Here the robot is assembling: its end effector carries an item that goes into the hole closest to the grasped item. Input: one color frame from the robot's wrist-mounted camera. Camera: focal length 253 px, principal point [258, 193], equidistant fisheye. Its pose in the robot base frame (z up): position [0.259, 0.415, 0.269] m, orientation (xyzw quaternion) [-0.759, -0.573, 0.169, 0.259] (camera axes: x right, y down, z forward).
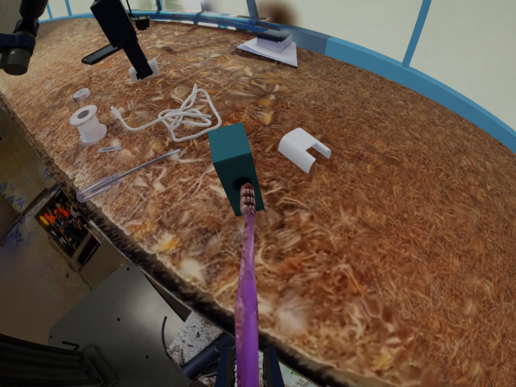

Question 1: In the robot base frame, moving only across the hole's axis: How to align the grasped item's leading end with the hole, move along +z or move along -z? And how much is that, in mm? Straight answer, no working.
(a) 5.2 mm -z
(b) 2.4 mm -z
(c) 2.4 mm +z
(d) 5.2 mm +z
b
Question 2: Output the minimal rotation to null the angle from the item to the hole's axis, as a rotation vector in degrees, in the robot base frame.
[0, 5, 12]
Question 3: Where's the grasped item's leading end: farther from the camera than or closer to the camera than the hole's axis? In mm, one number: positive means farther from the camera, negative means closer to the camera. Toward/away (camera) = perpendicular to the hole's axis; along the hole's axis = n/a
-1.7
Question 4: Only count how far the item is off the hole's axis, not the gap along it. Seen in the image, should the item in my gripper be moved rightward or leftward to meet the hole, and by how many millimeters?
Leftward, 4.5 mm
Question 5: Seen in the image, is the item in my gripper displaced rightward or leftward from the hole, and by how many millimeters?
Rightward, 4.5 mm
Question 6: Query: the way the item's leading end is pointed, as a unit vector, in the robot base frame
[-0.96, 0.26, -0.09]
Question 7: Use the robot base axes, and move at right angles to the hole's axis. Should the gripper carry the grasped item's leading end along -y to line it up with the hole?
Yes
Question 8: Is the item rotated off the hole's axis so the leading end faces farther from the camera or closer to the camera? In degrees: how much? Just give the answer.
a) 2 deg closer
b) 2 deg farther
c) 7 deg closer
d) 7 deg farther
d
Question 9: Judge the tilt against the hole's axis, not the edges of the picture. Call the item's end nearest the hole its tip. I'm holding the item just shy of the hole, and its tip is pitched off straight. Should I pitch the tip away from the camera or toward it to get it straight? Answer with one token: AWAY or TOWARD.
TOWARD
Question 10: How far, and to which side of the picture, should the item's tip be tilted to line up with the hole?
11° to the left
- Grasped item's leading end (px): [247, 185]
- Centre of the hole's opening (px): [241, 184]
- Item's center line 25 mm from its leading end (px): [247, 208]
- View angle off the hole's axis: 53 deg
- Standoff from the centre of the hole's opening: 4.3 mm
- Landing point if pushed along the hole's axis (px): [246, 182]
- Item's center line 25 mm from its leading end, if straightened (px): [253, 209]
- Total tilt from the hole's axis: 13 deg
